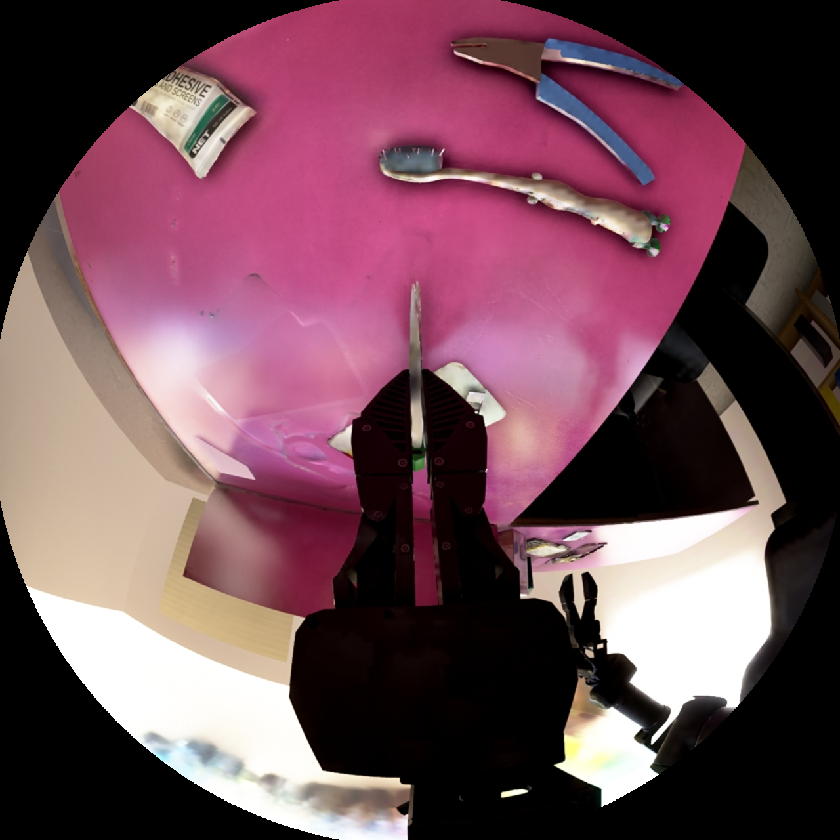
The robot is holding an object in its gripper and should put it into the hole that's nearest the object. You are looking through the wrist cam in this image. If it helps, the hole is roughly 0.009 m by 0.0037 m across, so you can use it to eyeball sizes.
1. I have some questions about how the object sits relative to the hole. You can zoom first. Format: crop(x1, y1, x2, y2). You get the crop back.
crop(370, 380, 470, 480)
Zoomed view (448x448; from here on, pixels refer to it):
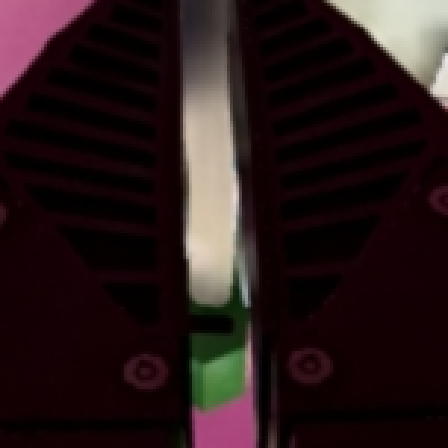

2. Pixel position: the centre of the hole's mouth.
(207, 324)

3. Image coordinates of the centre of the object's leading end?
(210, 300)

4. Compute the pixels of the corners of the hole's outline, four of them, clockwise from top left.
(182, 314), (233, 316), (231, 334), (180, 331)

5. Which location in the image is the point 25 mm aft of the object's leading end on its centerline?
(209, 213)

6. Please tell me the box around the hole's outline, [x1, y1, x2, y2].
[180, 314, 233, 334]

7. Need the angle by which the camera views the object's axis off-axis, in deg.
34.3

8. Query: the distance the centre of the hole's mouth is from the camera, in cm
23.5 cm

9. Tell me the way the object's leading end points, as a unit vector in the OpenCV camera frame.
[-0.01, 0.64, 0.77]

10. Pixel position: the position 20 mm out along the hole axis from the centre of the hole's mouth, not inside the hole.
(206, 257)

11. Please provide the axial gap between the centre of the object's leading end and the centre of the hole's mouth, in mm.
1.5

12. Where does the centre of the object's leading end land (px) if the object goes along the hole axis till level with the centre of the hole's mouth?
(210, 305)

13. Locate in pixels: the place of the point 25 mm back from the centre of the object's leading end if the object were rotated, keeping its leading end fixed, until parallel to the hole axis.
(209, 213)

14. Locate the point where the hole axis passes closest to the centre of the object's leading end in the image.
(207, 319)

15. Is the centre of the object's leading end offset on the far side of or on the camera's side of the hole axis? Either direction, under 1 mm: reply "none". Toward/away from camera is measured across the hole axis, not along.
far side

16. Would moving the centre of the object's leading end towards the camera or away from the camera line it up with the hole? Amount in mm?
4.1 mm towards

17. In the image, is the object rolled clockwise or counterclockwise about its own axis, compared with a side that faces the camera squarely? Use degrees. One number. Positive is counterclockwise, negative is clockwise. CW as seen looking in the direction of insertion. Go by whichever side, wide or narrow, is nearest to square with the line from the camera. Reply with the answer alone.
-7.8

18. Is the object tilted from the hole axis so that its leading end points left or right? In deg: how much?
0.0 degrees
